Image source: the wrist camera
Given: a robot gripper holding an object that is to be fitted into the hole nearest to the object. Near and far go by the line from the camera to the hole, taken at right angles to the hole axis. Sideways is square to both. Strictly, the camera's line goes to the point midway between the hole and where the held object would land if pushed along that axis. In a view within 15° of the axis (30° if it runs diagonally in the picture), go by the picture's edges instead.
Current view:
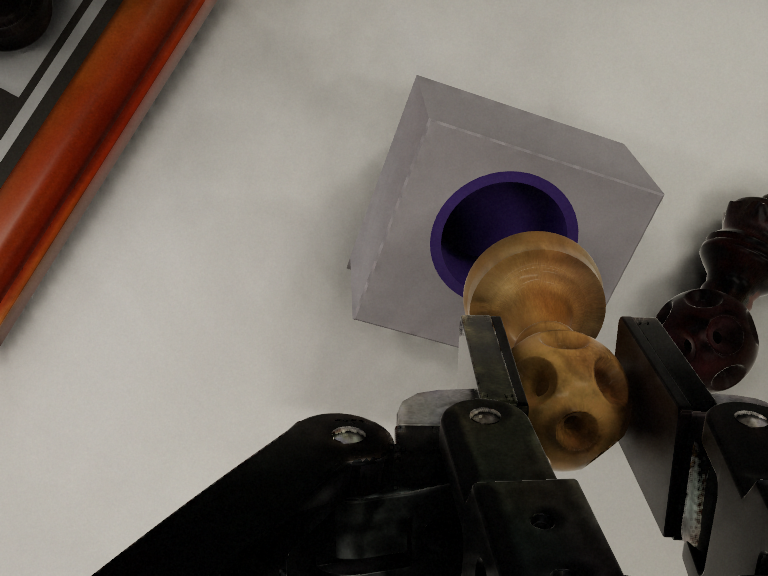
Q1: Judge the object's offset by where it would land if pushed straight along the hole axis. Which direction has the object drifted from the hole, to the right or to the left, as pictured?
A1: It has drifted to the right.
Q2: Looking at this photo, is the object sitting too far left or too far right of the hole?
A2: It's sitting too far right.
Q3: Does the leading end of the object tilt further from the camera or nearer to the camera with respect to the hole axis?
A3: Further
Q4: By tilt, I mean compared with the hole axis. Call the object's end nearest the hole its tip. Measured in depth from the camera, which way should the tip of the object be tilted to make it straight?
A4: Toward the camera
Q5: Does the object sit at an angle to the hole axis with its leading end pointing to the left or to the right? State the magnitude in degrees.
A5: 1.8° right
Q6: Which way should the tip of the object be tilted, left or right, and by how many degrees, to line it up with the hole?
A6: Left, 1.8 degrees
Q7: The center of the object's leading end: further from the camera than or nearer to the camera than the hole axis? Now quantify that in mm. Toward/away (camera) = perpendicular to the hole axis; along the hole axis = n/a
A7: 4 mm nearer
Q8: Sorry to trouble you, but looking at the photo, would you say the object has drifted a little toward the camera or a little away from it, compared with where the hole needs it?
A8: toward
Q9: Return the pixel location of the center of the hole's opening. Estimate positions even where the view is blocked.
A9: (504, 241)
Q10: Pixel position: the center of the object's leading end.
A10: (531, 293)
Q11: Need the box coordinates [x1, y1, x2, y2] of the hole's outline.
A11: [441, 182, 567, 296]
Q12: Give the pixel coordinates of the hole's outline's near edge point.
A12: (483, 186)
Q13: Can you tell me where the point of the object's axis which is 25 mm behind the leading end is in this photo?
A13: (548, 348)
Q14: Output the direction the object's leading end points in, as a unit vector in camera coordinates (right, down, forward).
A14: [0.01, -0.42, 0.91]
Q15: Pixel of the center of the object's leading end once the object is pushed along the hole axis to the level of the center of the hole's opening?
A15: (505, 224)
